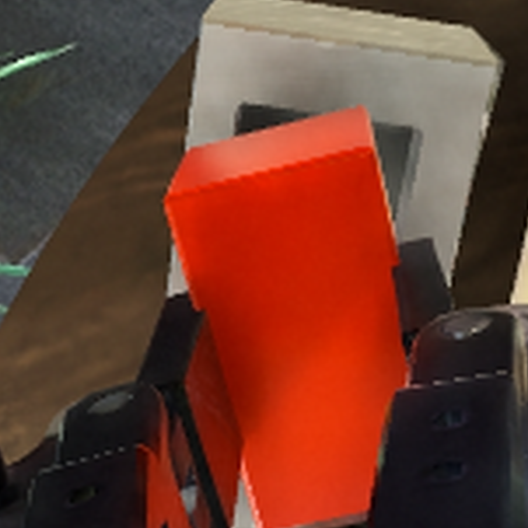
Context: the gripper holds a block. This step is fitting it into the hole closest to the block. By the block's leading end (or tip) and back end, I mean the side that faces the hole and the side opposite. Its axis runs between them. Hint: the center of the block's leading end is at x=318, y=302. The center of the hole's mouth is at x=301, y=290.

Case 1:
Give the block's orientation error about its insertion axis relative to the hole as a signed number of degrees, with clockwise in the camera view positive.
-23°
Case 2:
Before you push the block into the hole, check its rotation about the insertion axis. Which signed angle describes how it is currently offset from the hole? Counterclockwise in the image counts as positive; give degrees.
+23°
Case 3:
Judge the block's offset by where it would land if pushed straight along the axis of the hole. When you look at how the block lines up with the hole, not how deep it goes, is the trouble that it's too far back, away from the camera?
No
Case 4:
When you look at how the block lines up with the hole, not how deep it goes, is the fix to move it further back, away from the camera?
Yes
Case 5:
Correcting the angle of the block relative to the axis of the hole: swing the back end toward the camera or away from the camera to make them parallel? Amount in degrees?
0 degrees
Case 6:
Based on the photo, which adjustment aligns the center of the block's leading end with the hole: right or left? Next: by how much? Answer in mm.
left, 3.0 mm
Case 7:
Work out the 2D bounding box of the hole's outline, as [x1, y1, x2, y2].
[190, 100, 424, 460]
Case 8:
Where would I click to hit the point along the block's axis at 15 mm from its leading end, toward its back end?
x=316, y=336
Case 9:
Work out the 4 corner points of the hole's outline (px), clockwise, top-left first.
x=237, y=100, x=424, y=129, x=358, y=460, x=190, y=434
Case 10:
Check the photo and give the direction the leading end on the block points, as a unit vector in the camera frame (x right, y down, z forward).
[0.08, -0.36, 0.93]
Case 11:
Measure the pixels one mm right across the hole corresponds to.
5.8
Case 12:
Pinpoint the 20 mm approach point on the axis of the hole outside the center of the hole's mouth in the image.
x=298, y=333
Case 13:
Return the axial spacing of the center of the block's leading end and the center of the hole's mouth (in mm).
10.8 mm
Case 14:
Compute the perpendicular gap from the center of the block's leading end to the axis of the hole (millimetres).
3.5 mm
